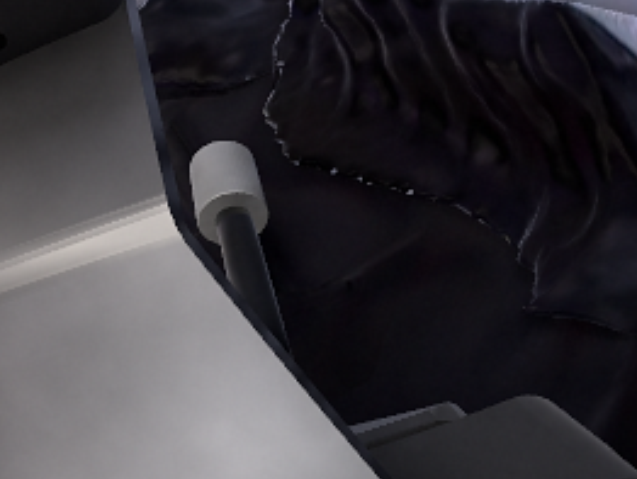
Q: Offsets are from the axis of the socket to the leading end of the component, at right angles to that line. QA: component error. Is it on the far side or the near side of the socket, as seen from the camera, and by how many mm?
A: Near side, 9.2 mm
